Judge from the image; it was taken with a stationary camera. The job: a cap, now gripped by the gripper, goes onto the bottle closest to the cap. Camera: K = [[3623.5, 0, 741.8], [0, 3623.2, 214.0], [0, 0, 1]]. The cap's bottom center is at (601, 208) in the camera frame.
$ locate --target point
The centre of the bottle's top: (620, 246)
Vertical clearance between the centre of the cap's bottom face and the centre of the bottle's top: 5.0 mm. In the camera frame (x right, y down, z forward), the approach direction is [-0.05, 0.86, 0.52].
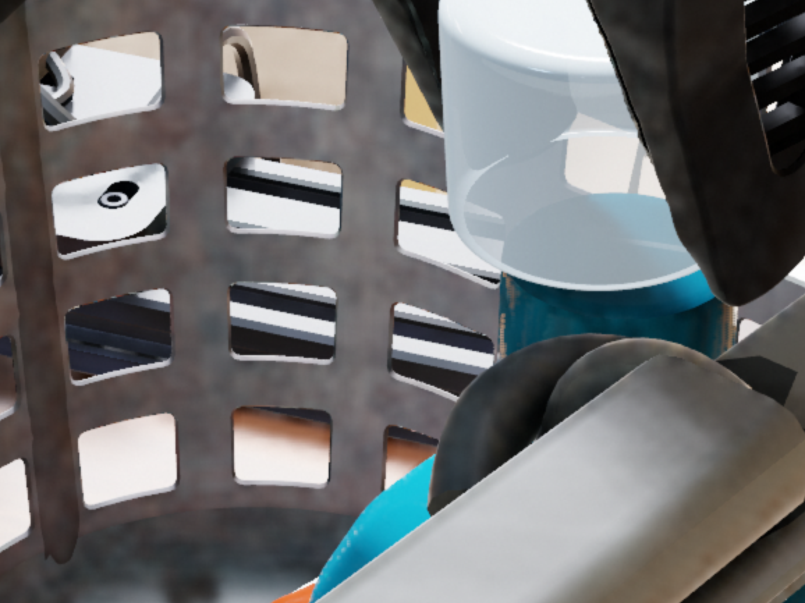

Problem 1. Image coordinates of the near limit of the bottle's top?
(618, 310)
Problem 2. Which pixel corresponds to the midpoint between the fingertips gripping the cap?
(639, 190)
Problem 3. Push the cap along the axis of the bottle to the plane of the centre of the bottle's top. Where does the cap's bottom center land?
(599, 247)
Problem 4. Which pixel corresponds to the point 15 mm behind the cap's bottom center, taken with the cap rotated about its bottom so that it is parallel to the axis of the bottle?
(605, 86)
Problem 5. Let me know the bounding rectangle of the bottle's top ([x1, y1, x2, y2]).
[502, 186, 739, 310]
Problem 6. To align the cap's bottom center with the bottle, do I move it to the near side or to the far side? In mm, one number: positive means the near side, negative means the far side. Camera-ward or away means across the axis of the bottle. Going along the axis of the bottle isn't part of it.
-0.4
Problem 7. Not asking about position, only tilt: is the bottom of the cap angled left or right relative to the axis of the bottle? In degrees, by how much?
2.3 degrees right
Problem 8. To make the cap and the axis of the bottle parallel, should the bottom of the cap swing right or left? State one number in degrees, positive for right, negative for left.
-2.3
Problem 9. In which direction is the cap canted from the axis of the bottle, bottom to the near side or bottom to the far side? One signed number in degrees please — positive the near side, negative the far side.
-1.8
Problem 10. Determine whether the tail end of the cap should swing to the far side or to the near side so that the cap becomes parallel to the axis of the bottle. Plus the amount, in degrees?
1.8 degrees to the far side
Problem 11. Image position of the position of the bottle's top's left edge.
(501, 242)
